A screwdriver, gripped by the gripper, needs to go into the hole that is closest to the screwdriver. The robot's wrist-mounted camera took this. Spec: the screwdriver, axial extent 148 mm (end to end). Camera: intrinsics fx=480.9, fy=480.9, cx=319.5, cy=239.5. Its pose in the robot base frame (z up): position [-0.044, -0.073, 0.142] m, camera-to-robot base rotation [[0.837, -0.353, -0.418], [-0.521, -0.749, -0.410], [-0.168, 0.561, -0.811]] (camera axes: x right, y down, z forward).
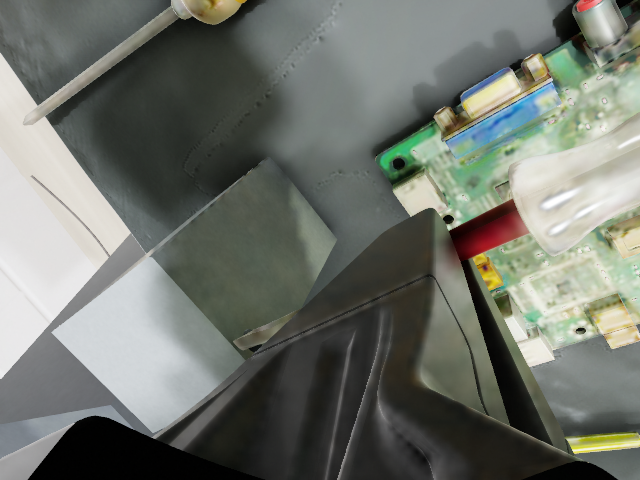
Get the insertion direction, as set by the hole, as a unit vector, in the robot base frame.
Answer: [-0.99, -0.15, 0.00]

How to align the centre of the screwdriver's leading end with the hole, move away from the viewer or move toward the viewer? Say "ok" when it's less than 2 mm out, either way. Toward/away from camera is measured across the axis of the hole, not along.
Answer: Away

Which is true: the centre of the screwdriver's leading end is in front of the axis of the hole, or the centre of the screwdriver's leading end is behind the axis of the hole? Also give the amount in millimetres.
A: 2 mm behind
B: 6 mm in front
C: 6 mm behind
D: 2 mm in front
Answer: B

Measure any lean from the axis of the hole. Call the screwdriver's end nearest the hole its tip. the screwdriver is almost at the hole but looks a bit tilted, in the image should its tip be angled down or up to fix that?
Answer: its tip should be angled down.

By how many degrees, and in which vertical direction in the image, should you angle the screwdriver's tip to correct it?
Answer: 3° down

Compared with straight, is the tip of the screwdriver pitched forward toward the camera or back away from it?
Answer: The tip is pitched back away from the camera.

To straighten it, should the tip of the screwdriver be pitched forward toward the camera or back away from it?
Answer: The tip should be pitched forward toward the camera.

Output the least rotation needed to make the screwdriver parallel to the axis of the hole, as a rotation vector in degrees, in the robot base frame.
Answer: [-1, 4, 2]

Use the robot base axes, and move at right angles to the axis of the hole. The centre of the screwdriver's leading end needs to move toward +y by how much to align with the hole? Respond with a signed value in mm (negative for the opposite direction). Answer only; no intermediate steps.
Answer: -3

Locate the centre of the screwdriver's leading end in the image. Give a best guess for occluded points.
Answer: [237, 345]

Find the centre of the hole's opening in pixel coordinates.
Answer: [252, 340]

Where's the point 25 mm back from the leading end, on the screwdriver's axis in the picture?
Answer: [323, 308]

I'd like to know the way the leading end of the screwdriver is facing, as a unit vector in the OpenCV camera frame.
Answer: [-0.75, 0.41, 0.52]

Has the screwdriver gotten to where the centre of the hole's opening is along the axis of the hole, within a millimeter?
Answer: Yes

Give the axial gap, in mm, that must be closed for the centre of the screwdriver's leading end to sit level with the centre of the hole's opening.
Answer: 1 mm

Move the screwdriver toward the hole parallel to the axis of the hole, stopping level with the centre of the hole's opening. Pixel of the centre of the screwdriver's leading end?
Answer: [236, 346]

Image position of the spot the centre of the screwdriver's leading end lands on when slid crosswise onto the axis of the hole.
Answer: [254, 339]
